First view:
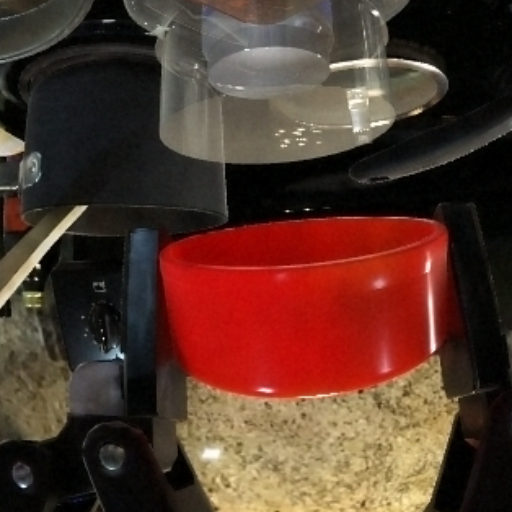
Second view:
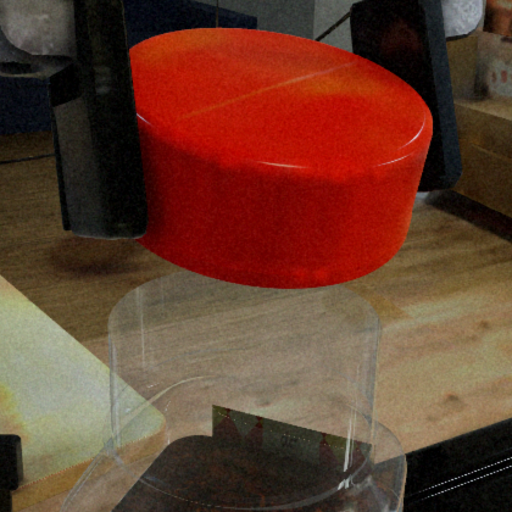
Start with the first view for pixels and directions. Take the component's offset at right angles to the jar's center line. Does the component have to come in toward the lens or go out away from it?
out
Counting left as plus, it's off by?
-3.3 mm
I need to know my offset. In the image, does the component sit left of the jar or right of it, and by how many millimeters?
Right of it, 3.3 mm
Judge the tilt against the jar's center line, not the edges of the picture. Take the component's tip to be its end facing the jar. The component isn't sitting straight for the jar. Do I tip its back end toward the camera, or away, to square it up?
Toward
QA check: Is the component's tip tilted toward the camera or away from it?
The tip is tilted 15° toward the camera.
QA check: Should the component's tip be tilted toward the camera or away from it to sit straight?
The tip should be tilted 15° away from the camera.
